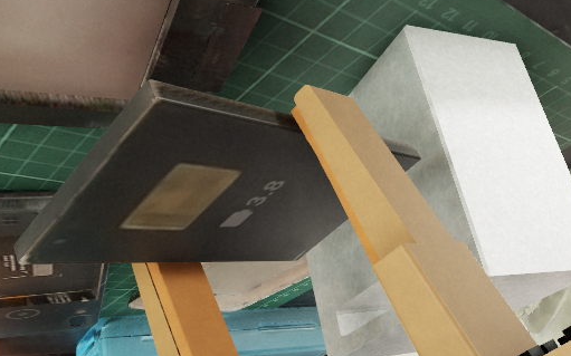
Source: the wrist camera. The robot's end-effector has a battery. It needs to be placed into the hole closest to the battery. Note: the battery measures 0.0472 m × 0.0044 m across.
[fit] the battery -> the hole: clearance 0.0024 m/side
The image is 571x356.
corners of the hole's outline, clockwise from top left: [335, 310], [424, 248], [434, 282], [341, 338]
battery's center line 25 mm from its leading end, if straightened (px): [263, 207]
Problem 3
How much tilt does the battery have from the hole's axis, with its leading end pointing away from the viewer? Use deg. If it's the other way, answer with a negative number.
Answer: 22
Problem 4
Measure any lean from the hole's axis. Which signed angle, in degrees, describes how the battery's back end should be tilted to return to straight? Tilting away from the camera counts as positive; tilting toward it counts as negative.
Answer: +22°
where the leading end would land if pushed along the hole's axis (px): [407, 207]
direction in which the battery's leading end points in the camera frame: [0.62, 0.09, 0.78]
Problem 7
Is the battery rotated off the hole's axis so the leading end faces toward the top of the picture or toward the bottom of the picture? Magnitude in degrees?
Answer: down, 1°
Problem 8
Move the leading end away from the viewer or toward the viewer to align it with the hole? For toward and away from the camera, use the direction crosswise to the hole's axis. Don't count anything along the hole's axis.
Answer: away
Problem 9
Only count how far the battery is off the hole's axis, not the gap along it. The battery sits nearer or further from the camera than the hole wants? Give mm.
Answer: Nearer, 16.3 mm.
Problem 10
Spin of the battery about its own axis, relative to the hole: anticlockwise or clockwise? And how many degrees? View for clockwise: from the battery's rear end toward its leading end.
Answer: anticlockwise, 9°
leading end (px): [352, 207]
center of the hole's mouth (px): [379, 297]
